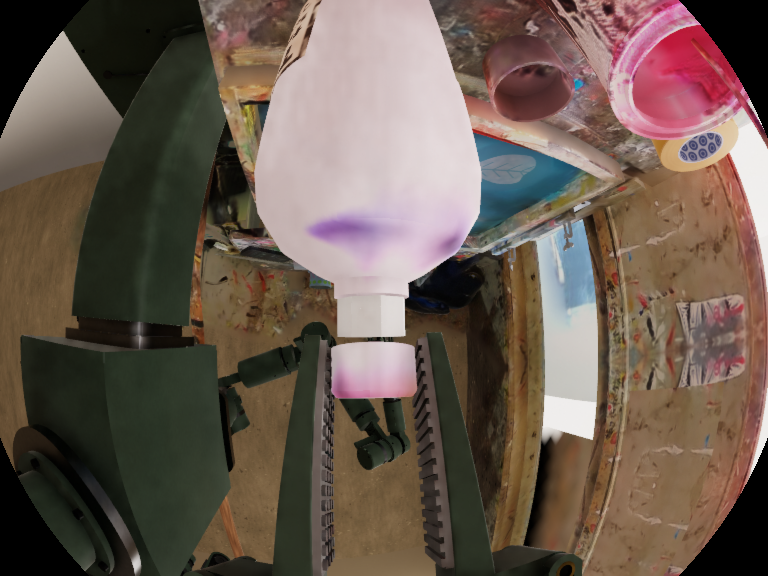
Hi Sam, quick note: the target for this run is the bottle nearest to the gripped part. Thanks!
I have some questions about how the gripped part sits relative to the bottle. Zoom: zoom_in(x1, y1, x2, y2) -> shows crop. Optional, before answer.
zoom_in(320, 310, 450, 440)
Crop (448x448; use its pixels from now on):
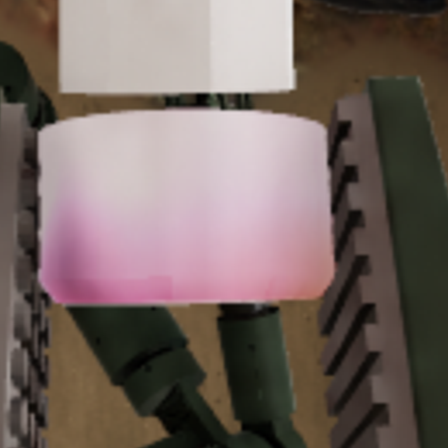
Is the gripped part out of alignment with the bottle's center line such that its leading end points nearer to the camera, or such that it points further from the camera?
further
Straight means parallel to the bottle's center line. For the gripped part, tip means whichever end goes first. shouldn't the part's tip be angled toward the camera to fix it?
yes
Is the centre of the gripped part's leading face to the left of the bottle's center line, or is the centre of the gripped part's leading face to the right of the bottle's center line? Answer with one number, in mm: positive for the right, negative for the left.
0.3
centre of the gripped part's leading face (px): (183, 137)
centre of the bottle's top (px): (179, 91)
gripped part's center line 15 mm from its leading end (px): (187, 293)
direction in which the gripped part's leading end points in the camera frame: [-0.03, -0.92, 0.39]
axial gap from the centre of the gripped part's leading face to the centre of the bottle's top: 4.5 mm
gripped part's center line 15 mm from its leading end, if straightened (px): (186, 290)
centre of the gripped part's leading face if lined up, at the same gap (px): (180, 138)
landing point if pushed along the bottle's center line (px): (182, 91)
